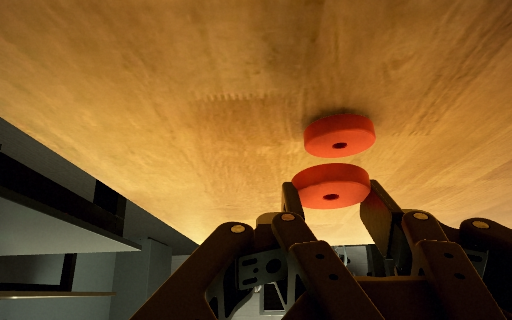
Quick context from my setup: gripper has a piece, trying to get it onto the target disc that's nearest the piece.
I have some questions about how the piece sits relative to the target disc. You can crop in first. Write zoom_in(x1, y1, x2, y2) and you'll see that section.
zoom_in(240, 60, 430, 250)
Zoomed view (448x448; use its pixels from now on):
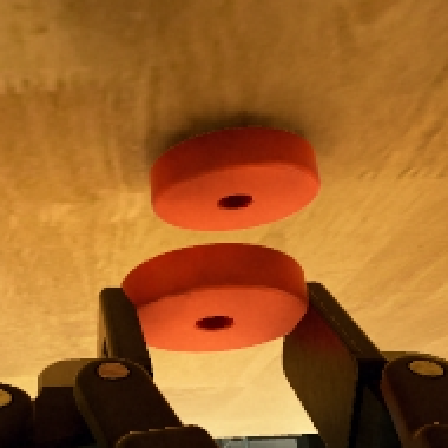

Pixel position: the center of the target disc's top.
(235, 202)

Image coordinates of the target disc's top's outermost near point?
(232, 167)

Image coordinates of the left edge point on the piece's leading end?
(120, 291)

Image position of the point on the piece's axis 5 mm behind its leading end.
(212, 303)

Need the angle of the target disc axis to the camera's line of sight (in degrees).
67°

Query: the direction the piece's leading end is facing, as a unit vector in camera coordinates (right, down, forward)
[-0.01, -0.89, 0.46]

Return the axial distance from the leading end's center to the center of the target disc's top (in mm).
20.9 mm

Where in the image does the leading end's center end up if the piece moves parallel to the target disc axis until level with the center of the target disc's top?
(198, 190)

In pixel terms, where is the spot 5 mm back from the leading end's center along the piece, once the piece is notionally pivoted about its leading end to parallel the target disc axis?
(212, 303)

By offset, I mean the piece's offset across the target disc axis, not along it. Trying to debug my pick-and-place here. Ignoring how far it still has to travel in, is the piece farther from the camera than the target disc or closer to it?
Closer

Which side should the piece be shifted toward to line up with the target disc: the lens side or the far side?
the far side

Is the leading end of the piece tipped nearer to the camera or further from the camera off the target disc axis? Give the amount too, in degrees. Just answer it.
further, 6°

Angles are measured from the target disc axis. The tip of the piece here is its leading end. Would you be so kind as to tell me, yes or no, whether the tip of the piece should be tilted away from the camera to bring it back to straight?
No
